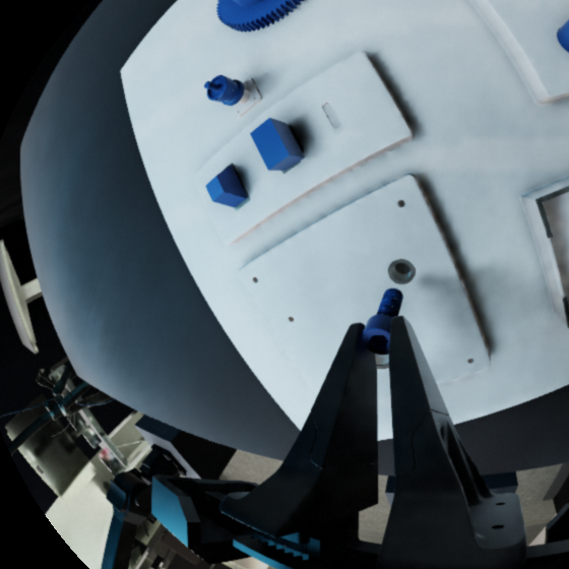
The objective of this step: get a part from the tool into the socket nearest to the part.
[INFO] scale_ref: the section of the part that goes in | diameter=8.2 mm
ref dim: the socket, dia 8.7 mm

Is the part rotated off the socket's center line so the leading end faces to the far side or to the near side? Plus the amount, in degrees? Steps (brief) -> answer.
If it were straight, the part would be seen about 24° from end-on
It's seen about 36° from end-on
Its tail end leans 36 - 24 = 12° to the far side, so its leading end points to the near side
Answer: 12° to the near side

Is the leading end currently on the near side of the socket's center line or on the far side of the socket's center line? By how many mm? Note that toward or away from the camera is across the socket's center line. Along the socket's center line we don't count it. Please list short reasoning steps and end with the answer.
Leading end at (393, 295), socket at (401, 271)
Gap along the axis ≈ 17.1 mm
Pushed straight in, it lands at (397, 281)
Its miss has a component of 10.4 px to the far side
Scale that way ≈ 1.98 px/mm
Offset = 10.4 / 1.98 = 5.3 mm
Answer: 5.3 mm to the far side
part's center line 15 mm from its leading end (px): (386, 317)
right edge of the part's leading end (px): (403, 298)
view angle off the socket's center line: 19°
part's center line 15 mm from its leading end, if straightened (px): (389, 311)
